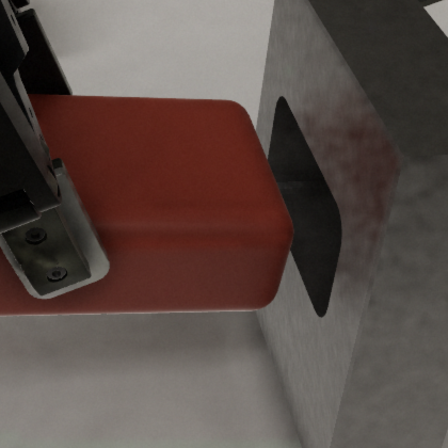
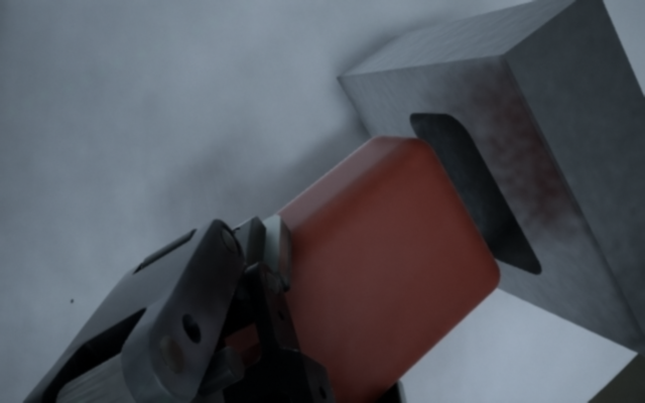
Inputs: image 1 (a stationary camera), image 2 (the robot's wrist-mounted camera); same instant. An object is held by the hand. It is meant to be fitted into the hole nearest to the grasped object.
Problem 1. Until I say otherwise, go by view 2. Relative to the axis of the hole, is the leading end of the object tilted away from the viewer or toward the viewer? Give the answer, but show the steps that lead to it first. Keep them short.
If it were straight, the object would be seen about 70° from end-on
It's seen about 67° from end-on
Its tail end leans 70 - 67 = 3° toward the viewer, so its leading end points away from the viewer
So: Away

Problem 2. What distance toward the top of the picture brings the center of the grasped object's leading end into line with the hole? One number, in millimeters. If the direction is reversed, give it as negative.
-3.6

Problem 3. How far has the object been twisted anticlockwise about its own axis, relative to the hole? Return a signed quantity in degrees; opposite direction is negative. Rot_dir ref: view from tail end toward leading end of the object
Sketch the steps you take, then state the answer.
Across its leading end, its midline runs from x=407, y=135 to x=481, y=263
Matched to the hole, that would run from x=405, y=135 to x=483, y=264
So it's rolled about 3° clockwise
So: -3
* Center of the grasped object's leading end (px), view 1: x=263, y=200
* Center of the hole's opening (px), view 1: x=299, y=201
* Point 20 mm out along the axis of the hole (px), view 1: x=233, y=204
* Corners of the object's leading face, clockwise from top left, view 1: x=249, y=105, x=300, y=229, x=278, y=304, x=232, y=176
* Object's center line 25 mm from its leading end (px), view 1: x=181, y=200
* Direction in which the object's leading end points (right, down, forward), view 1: [0.97, 0.02, 0.24]
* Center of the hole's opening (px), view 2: x=473, y=193
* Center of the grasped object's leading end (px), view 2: x=445, y=202
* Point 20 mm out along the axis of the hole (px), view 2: x=431, y=227
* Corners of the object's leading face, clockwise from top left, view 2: x=386, y=133, x=430, y=136, x=506, y=272, x=458, y=255
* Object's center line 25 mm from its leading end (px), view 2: x=394, y=246
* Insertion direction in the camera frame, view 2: [0.79, -0.59, 0.18]
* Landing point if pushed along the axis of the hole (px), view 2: x=467, y=185
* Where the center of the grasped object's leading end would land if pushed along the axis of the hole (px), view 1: x=296, y=199

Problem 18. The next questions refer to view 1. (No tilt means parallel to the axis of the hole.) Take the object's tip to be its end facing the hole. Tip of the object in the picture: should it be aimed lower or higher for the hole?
higher

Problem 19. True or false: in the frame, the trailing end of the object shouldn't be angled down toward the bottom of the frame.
False

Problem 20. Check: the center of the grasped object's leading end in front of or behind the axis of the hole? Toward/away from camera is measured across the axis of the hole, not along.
Behind

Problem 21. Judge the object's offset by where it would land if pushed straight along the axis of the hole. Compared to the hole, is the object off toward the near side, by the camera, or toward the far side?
Toward the far side, 3.6 mm.
